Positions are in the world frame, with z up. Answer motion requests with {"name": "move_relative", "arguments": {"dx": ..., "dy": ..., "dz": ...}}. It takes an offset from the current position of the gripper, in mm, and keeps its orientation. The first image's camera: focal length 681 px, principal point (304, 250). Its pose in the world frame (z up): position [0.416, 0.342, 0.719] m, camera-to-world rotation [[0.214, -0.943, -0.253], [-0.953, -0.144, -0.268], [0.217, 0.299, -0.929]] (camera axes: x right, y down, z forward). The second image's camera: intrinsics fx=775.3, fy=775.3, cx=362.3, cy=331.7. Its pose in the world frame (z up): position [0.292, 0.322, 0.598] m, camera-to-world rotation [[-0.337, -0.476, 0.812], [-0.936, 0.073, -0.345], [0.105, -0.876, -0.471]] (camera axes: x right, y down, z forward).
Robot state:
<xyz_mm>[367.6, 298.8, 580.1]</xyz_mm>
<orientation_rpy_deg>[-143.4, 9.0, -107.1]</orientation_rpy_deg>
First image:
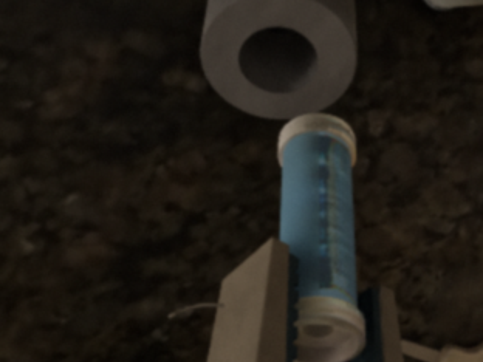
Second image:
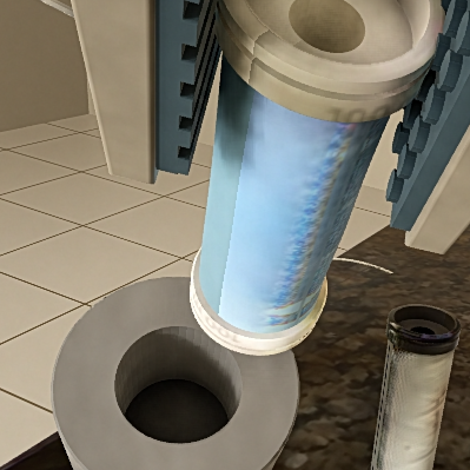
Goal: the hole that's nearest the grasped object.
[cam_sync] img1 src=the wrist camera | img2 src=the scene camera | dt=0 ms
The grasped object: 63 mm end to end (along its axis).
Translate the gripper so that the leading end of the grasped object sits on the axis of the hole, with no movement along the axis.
{"name": "move_relative", "arguments": {"dx": -1.1, "dy": 11.1, "dz": -1.6}}
